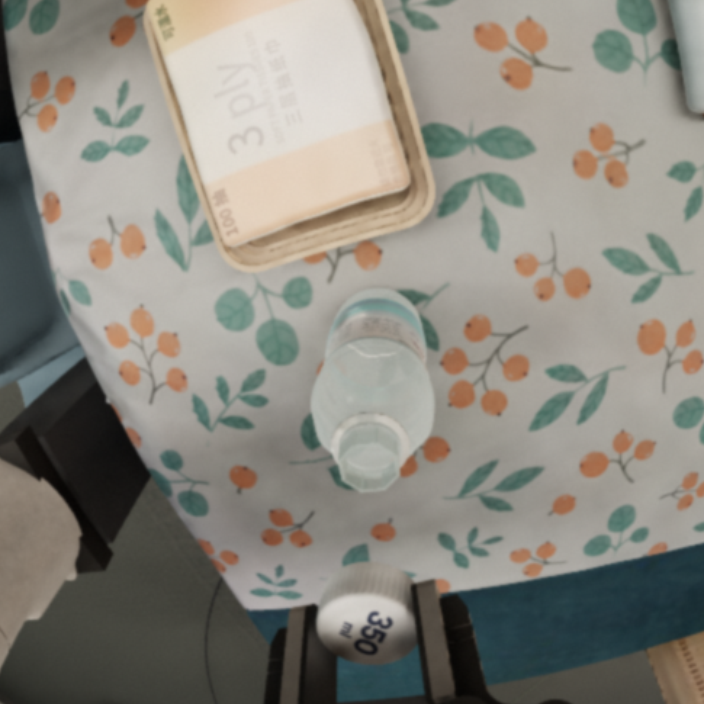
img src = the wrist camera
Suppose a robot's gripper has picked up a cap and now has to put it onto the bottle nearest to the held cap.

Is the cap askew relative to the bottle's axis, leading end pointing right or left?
Right
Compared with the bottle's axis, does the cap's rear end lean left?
Yes
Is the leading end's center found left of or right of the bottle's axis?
Right
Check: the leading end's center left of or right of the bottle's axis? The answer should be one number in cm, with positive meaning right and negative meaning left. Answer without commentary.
0.25
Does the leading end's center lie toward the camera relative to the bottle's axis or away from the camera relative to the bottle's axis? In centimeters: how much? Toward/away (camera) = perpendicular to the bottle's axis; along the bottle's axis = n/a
Away, 0.68 cm
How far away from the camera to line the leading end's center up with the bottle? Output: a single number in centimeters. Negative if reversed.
-0.68
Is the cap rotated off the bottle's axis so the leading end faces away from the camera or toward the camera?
Away
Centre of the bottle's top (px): (369, 468)
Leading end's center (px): (371, 599)
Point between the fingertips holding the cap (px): (371, 628)
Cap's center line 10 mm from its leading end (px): (368, 622)
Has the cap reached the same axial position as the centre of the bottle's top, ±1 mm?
No
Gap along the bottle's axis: 5.68 cm
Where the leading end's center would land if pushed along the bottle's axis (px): (374, 482)
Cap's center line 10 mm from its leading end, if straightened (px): (371, 626)
